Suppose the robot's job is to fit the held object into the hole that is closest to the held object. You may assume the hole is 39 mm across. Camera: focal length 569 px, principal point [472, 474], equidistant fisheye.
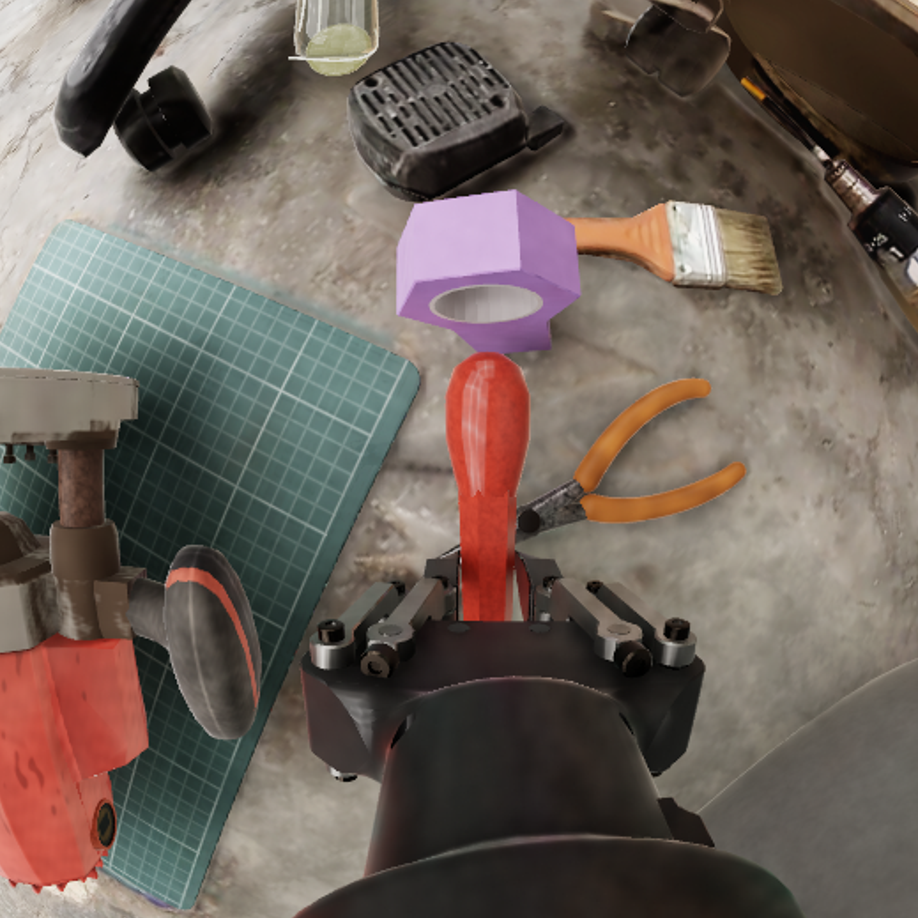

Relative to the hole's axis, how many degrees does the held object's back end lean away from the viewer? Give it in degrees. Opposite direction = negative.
0.6
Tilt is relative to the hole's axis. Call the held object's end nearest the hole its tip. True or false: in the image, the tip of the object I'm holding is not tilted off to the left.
True
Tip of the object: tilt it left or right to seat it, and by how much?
Left by 1.7°
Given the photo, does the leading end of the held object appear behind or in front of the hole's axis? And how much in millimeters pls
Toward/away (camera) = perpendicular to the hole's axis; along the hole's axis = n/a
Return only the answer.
behind, 23.7 mm
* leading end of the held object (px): [487, 356]
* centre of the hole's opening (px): [486, 305]
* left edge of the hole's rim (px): [434, 307]
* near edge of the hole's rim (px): [485, 286]
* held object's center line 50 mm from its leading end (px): [487, 477]
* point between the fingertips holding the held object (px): [487, 555]
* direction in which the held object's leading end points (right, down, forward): [0.00, -1.00, 0.04]
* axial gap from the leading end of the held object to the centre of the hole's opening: 13.6 mm
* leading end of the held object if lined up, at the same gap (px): [487, 339]
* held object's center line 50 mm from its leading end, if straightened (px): [491, 477]
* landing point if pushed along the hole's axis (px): [486, 324]
